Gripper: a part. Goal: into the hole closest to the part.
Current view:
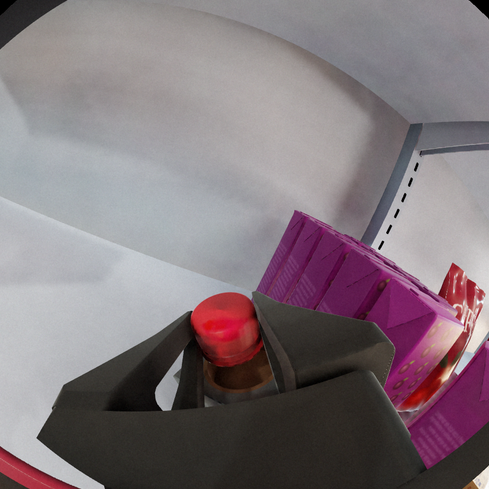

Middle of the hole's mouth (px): (242, 359)
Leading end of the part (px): (232, 341)
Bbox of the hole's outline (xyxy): [207, 335, 279, 389]
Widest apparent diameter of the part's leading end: 66 px
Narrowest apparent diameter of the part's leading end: 46 px
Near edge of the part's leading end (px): (240, 365)
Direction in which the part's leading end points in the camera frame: [0.22, 0.87, 0.44]
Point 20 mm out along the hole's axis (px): (232, 331)
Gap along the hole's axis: 12.6 mm

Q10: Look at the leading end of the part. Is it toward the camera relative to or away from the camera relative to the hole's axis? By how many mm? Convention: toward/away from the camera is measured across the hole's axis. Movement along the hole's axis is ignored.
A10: 2.2 mm away

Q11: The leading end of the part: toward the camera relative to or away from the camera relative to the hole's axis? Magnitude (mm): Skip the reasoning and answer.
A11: 2.2 mm away

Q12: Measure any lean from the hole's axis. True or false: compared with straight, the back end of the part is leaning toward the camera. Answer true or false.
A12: true
